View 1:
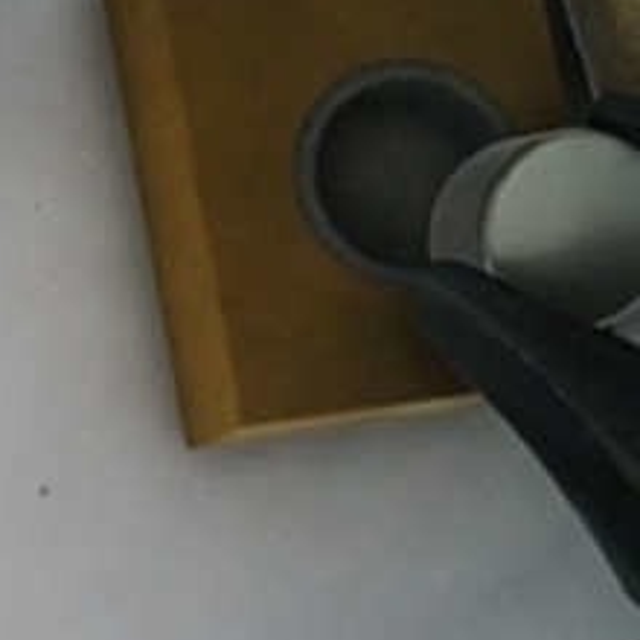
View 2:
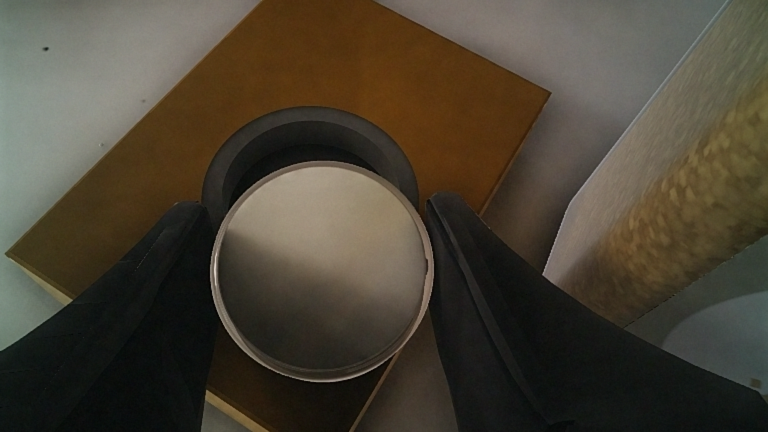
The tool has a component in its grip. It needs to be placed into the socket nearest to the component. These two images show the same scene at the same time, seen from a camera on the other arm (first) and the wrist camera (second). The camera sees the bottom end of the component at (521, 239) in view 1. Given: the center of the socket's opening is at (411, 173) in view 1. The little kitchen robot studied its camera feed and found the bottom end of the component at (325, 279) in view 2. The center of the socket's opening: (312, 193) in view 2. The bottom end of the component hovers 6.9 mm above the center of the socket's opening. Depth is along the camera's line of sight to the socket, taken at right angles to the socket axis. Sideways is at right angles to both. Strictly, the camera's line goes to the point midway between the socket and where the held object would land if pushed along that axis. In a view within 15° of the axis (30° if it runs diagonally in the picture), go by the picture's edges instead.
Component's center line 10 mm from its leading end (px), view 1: (555, 234)
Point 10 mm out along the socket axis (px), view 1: (436, 158)
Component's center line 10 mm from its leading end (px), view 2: (324, 270)
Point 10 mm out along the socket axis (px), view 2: (312, 170)
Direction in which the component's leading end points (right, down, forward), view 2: [-0.06, 0.27, 0.96]
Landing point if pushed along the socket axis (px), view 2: (325, 291)
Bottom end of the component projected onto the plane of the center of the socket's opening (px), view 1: (502, 248)
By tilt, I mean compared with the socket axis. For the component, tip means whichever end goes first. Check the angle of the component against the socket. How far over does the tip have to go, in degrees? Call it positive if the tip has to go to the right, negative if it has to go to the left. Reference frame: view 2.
-2°
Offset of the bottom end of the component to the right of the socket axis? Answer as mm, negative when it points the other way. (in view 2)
2.9
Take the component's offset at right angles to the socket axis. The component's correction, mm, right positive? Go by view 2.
-2.9 mm
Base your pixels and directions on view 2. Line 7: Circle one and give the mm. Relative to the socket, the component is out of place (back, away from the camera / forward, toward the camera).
Forward, toward the camera, 23.4 mm
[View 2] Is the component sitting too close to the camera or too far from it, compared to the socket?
Too close
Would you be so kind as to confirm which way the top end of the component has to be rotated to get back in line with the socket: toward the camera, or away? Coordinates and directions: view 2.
Away
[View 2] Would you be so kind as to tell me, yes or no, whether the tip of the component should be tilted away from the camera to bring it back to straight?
No
